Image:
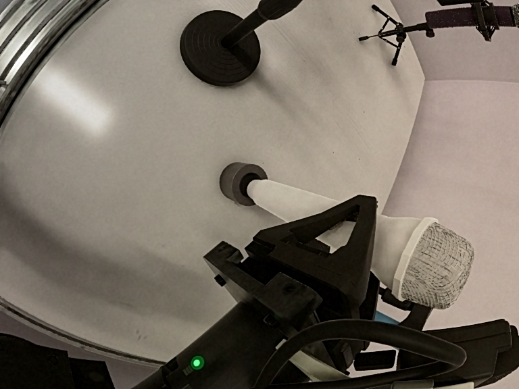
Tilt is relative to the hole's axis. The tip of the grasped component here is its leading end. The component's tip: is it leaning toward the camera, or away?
away

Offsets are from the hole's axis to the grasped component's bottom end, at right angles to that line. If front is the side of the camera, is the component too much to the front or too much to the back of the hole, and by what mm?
Too much to the back, 5.6 mm.

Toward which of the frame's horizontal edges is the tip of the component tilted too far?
Toward the top edge

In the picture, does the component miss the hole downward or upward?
It misses downward in the picture.
